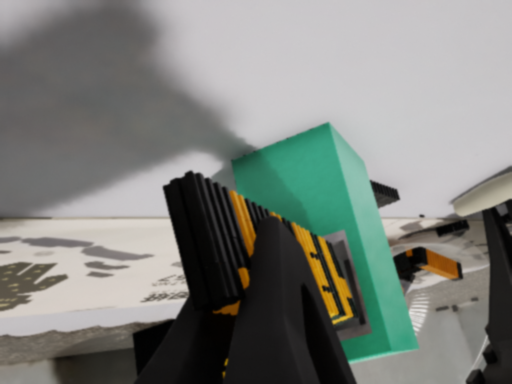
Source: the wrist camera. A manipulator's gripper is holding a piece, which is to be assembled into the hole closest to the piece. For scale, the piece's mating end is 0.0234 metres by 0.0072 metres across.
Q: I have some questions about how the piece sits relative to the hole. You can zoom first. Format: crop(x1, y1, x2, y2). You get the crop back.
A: crop(170, 174, 380, 384)
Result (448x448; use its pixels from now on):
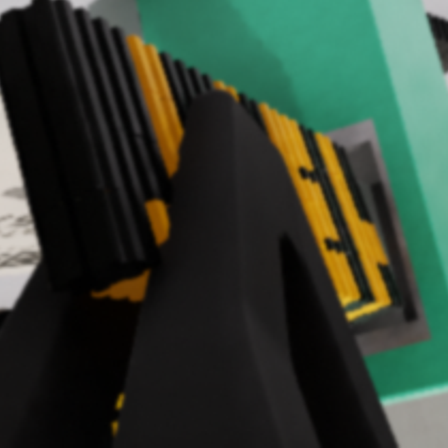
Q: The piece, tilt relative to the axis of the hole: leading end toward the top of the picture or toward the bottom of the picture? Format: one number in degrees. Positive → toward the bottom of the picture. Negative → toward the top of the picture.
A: 1
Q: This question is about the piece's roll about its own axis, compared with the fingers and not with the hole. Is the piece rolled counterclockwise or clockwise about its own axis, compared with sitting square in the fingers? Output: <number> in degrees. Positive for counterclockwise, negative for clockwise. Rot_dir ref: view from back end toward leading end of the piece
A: 7
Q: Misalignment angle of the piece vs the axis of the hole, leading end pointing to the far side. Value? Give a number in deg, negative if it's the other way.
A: -1
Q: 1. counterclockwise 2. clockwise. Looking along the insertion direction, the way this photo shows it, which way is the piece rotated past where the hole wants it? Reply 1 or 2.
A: 1
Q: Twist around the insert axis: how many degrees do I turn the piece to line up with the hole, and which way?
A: 7°, clockwise
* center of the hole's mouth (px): (362, 236)
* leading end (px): (353, 233)
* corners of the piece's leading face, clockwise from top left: (302, 166), (346, 147), (406, 306), (360, 324)
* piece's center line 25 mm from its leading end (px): (287, 212)
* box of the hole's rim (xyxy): [309, 139, 418, 336]
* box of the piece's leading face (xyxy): [302, 147, 406, 324]
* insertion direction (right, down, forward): [0.43, 0.24, 0.87]
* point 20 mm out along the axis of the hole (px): (314, 222)
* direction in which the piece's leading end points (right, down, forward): [0.44, 0.25, 0.86]
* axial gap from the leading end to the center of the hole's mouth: 3.8 mm
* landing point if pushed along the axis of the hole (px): (361, 236)
